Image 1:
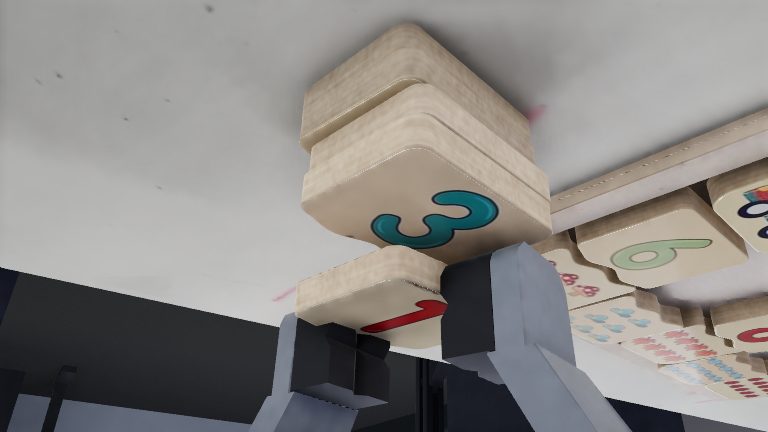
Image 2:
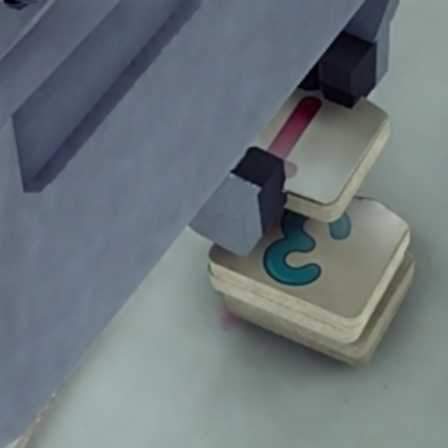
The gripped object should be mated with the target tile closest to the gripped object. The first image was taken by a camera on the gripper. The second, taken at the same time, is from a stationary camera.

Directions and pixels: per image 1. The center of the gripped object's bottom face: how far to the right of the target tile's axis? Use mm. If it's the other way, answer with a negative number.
-4
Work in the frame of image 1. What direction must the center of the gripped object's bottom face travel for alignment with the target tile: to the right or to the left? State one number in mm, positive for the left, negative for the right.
-4
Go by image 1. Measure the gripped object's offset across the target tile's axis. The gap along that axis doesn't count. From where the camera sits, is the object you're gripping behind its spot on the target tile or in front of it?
Behind
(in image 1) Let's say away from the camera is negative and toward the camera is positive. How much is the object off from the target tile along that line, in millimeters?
-20 mm
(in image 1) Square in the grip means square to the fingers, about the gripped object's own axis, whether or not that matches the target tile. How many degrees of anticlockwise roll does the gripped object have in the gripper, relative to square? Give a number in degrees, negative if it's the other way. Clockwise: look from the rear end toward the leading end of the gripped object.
5
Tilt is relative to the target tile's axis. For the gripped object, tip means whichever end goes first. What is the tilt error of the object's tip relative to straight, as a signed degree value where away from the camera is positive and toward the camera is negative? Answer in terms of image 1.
-2°
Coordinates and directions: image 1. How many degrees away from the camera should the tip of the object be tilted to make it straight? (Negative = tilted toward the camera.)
2°
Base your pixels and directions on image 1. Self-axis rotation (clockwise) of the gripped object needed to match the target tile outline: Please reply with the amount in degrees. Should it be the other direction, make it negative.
-1
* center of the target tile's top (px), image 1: (426, 224)
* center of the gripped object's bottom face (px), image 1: (404, 291)
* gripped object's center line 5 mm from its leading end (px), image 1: (405, 316)
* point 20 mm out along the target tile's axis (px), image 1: (427, 343)
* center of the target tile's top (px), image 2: (309, 236)
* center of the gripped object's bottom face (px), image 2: (291, 148)
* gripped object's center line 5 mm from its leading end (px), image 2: (288, 133)
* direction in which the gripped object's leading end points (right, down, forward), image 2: [0.20, 0.43, 0.88]
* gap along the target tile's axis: 4 mm
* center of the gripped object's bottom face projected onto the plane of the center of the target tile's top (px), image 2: (292, 158)
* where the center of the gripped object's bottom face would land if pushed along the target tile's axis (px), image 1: (405, 274)
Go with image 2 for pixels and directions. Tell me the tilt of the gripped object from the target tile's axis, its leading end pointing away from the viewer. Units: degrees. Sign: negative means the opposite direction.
-1
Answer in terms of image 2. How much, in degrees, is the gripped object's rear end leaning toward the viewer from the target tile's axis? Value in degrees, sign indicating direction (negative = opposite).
-1
